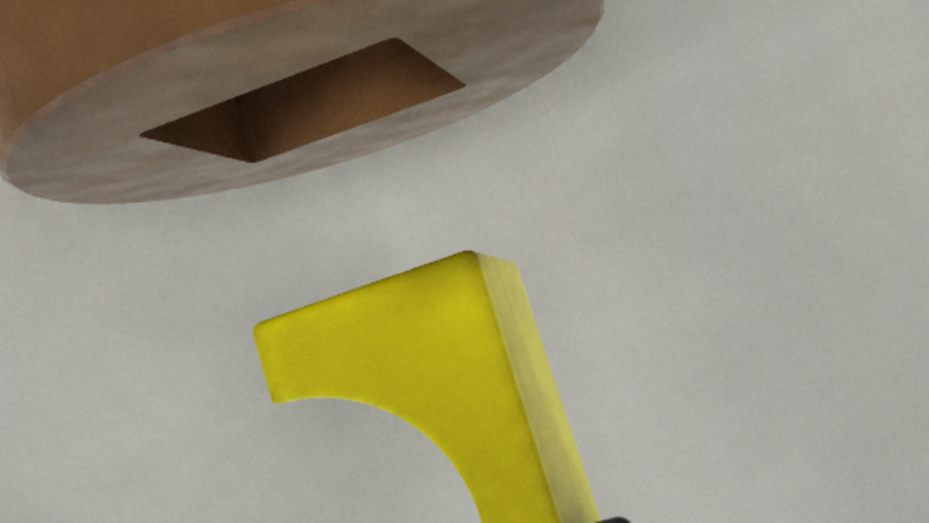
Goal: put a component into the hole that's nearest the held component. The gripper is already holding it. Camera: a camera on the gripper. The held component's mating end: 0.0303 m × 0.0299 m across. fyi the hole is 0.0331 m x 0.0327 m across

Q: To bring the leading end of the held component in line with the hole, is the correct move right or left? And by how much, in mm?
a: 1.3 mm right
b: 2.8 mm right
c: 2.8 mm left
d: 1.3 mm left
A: c

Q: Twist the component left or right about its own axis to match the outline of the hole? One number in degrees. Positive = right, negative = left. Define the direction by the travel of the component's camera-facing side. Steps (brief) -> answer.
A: Across its leading end, its midline runs from [291, 322] to [496, 252]
Matched to the hole, that would run from [292, 322] to [495, 252]
So it's rolled about 1° right
Answer: -1

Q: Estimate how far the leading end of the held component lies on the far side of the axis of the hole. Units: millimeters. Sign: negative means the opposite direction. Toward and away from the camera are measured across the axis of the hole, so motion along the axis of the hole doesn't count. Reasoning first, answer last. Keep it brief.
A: Leading end at [391, 288], hole at [316, 108]
Gap along the axis ≈ 23.3 mm
Pushed straight in, it lands at [342, 123]
Its miss has a component of 21.1 px farther from the camera
Scale that way ≈ 1.86 px/mm
Offset = 21.1 / 1.86 = 11.3 mm
Answer: 11.3

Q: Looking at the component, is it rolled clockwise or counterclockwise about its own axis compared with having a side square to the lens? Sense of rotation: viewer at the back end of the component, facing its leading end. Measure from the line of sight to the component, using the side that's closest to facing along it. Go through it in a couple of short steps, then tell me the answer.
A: Across its leading end, its midline runs from [291, 322] to [496, 252]
Square to the camera, that would run from [284, 321] to [498, 255]
So it's rolled about 15° counterclockwise
Answer: counterclockwise

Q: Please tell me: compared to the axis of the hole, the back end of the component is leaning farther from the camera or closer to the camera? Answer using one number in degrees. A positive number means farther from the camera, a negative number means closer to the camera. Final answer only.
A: -1

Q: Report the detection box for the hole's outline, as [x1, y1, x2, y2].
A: [134, 35, 467, 164]

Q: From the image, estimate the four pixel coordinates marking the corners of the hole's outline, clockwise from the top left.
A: [134, 135], [396, 35], [467, 86], [254, 164]

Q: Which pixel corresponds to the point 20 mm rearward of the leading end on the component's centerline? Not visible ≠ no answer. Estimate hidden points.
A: [436, 434]

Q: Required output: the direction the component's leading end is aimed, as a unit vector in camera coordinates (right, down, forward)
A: [-0.30, -0.94, 0.14]

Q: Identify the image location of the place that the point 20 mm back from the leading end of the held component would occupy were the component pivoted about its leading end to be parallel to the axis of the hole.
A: [435, 434]
